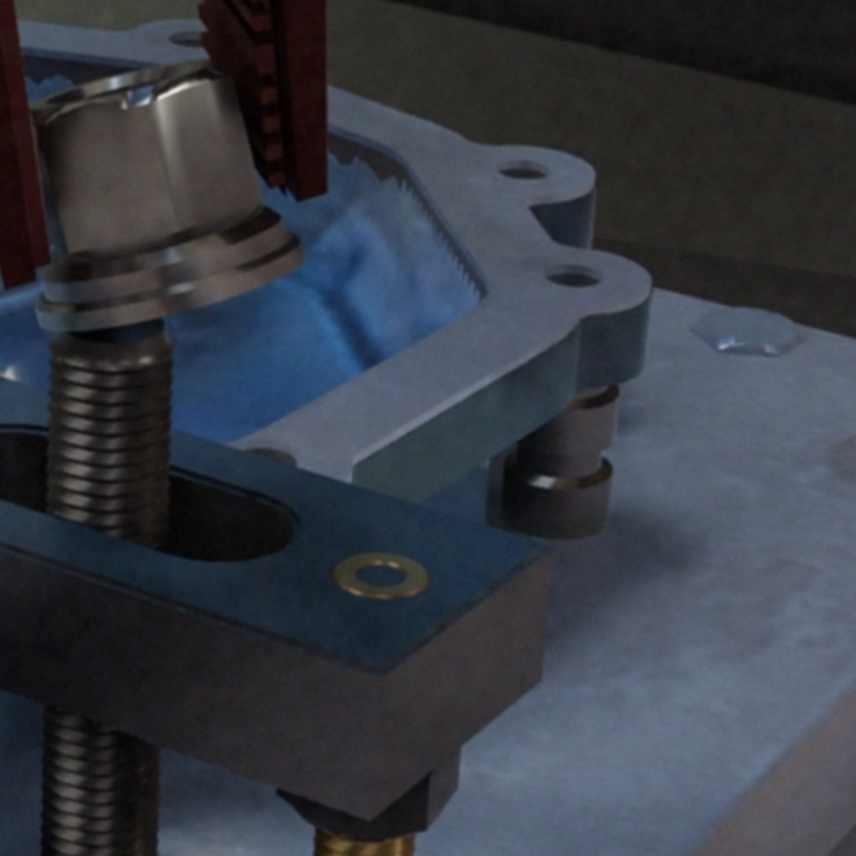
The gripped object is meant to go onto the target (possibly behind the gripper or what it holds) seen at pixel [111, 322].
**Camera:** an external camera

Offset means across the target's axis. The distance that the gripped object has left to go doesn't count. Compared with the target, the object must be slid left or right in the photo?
Left
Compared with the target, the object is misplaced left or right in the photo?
Right
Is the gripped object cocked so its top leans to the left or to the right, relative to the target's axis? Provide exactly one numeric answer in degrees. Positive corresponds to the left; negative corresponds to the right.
16
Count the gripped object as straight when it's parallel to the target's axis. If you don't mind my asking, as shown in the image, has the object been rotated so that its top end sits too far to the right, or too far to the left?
Its top end sits 16° too far to the left.
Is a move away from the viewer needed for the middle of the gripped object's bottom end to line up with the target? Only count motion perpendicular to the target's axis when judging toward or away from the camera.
Yes
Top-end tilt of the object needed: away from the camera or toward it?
The top end needs tilting 12° toward the camera.
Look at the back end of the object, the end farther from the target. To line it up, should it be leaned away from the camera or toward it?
Toward it
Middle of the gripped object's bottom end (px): [172, 290]
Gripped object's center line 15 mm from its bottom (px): [140, 167]
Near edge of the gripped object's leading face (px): [165, 316]
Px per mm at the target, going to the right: 8.5
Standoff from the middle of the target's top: 6 mm
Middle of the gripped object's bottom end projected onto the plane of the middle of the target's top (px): [171, 334]
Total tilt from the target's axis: 20°
